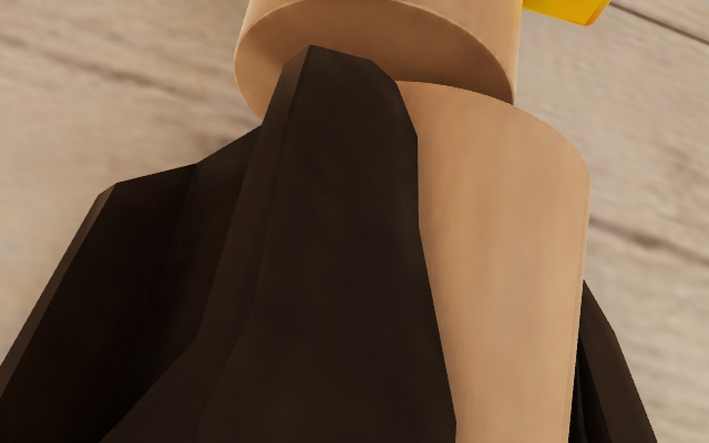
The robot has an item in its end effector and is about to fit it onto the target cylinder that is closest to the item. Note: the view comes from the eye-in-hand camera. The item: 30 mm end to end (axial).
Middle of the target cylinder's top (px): (370, 98)
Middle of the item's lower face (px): (430, 173)
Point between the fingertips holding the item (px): (386, 236)
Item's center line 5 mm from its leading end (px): (421, 221)
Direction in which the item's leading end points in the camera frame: [0.22, -0.88, 0.41]
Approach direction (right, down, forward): [0.18, -0.87, 0.46]
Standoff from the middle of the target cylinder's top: 0.009 m
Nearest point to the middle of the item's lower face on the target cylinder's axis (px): (355, 172)
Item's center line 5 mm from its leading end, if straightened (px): (423, 220)
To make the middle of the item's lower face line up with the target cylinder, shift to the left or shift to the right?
Left
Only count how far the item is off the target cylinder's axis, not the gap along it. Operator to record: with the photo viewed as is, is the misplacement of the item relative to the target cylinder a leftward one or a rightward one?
Rightward
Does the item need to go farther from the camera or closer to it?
Farther from the camera, by 2 mm.
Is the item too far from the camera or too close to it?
Too close to the camera, by 2 mm.
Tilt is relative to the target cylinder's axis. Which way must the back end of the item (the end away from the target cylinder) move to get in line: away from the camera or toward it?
Toward it
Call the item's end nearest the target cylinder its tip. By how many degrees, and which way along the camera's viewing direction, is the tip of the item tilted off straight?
3° toward the camera
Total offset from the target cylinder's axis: 0.007 m
